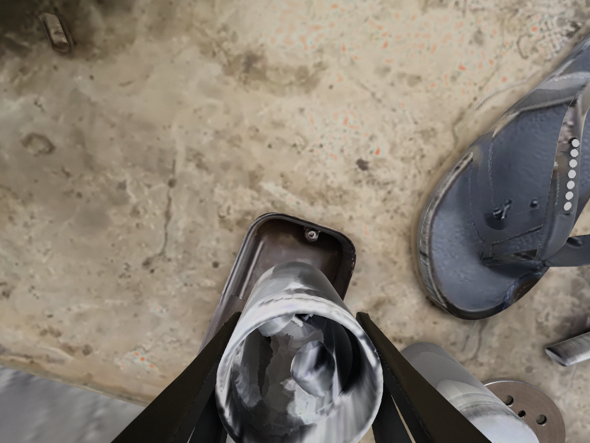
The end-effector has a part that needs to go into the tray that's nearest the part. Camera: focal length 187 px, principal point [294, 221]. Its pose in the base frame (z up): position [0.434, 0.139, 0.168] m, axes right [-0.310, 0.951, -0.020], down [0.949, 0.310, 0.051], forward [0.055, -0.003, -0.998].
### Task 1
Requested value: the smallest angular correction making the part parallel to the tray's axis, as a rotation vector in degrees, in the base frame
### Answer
[0, 0, 0]
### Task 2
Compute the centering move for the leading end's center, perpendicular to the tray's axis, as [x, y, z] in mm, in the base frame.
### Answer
[29.3, -7.9, 0.0]
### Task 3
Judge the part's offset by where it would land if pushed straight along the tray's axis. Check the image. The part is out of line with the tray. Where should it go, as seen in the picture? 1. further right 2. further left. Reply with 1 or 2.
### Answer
2
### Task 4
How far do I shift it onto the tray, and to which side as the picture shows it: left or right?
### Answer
11.9 mm to the left
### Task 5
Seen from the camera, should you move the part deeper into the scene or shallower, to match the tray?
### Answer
Deeper
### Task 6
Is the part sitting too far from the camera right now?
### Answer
No
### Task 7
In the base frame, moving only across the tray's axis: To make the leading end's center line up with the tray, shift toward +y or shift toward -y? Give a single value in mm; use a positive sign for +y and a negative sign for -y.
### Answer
-7.9
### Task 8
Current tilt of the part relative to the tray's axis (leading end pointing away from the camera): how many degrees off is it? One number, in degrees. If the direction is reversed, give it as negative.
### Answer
0
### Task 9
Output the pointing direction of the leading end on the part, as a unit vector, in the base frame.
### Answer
[-0.01, 0.00, -1.00]
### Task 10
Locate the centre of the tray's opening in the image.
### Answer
[271, 320]
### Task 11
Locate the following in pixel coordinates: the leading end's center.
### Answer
[291, 303]
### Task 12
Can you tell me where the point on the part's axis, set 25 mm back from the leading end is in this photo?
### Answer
[289, 326]
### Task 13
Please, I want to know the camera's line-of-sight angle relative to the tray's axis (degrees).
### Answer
32°
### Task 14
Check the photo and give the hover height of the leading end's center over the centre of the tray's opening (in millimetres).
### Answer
22.3 mm
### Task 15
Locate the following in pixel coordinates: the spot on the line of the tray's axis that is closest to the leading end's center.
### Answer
[266, 340]
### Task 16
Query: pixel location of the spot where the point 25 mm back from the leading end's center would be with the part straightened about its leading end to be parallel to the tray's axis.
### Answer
[289, 326]
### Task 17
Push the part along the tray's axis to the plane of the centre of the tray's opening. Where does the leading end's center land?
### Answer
[292, 289]
